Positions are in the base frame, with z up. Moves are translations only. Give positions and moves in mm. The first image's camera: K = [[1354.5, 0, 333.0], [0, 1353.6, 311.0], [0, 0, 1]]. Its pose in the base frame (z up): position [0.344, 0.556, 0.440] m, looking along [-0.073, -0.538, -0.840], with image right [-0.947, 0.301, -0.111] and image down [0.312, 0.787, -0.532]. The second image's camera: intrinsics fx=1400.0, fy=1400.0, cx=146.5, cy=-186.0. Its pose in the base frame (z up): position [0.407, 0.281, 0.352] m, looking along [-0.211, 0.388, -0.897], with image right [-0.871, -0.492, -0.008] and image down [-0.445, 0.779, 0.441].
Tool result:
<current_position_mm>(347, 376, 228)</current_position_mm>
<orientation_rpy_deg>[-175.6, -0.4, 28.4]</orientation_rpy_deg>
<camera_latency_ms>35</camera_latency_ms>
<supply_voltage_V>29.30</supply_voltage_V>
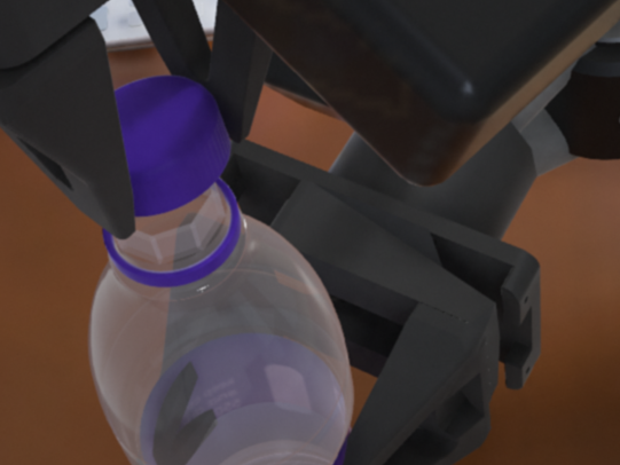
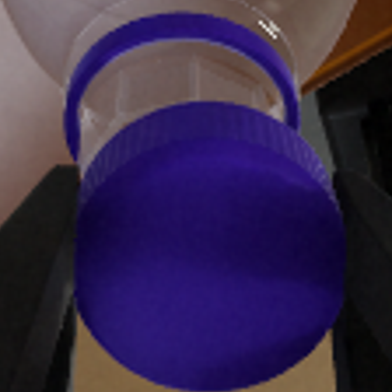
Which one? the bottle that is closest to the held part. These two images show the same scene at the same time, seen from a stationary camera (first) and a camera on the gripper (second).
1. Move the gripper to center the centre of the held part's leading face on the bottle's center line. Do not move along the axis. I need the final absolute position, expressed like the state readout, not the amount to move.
(349, 377, 228)

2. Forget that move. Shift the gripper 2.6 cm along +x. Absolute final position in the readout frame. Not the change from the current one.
(373, 376, 228)
